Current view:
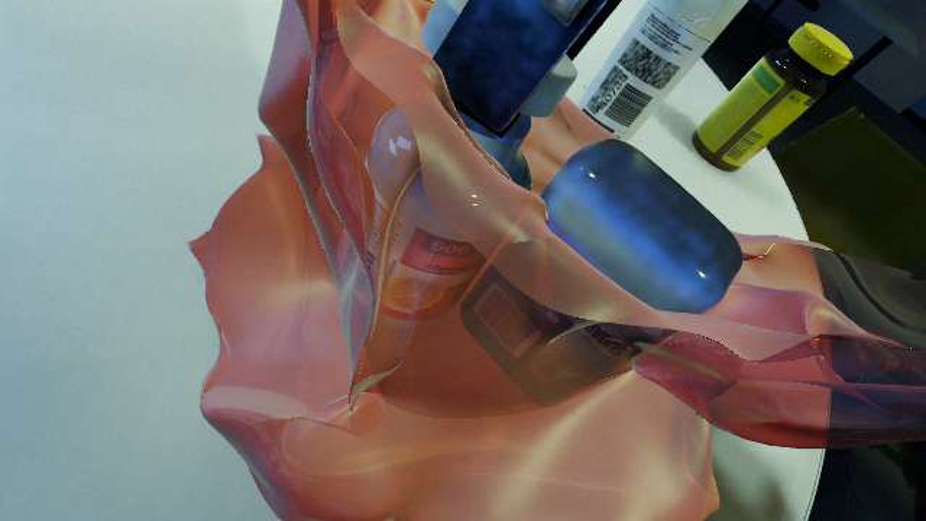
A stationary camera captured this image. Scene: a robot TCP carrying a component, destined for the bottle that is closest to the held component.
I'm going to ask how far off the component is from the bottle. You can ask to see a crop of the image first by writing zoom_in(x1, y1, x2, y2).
zoom_in(330, 20, 610, 300)
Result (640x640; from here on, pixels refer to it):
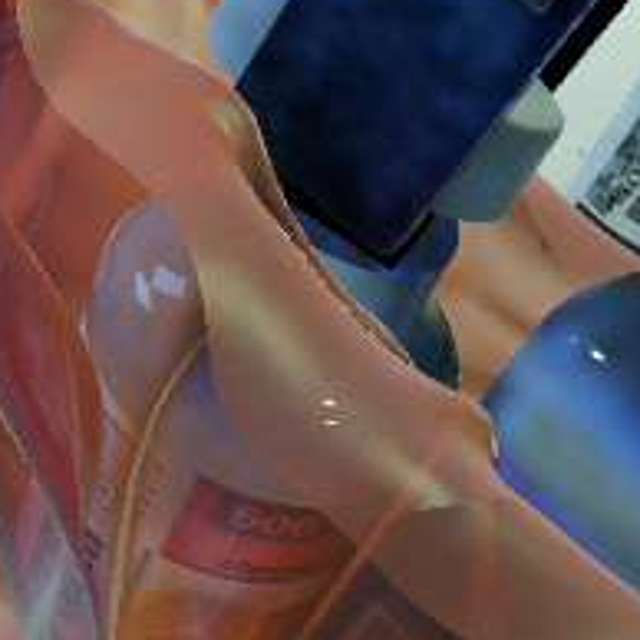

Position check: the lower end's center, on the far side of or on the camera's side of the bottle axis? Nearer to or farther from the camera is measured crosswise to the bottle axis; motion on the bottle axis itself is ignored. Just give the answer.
camera's side

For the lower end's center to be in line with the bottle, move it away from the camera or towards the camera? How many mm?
away, 10.0 mm

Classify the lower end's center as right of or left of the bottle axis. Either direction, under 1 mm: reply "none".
left

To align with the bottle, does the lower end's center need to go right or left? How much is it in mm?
right, 2.9 mm

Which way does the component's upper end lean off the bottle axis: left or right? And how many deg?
right, 4°

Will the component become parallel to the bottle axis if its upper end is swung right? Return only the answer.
no

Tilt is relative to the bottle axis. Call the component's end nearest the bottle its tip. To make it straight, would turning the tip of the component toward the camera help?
No
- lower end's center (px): (364, 114)
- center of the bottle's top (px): (353, 191)
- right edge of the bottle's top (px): (459, 248)
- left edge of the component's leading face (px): (212, 18)
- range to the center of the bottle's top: 15.2 cm
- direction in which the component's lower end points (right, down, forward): [-0.47, 0.67, 0.58]
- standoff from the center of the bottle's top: 15.0 mm
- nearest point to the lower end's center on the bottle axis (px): (404, 90)
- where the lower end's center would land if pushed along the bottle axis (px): (314, 218)
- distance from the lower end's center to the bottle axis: 10.4 mm
